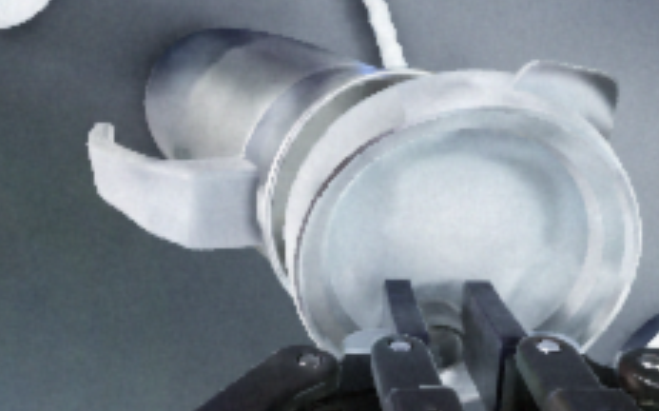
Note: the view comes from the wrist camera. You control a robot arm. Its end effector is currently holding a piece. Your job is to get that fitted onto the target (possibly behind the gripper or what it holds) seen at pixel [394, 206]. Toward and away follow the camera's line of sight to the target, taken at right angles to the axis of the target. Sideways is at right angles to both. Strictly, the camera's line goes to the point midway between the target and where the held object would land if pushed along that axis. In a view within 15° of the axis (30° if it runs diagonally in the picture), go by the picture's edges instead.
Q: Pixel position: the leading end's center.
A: (449, 235)

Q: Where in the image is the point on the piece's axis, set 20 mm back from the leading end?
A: (463, 272)

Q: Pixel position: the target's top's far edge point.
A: (484, 258)

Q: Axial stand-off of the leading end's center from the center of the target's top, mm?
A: 21 mm

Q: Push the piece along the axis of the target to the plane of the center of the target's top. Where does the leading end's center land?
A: (413, 214)

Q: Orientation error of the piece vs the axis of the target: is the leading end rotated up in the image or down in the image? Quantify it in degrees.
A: Up, 18.6°

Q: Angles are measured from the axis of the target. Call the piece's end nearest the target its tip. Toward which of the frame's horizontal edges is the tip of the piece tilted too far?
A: Toward the top edge

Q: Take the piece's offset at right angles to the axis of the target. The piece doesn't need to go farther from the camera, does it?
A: No, it doesn't.

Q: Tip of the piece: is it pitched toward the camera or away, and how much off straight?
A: Away, 14.4°

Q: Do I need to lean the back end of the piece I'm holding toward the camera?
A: No.
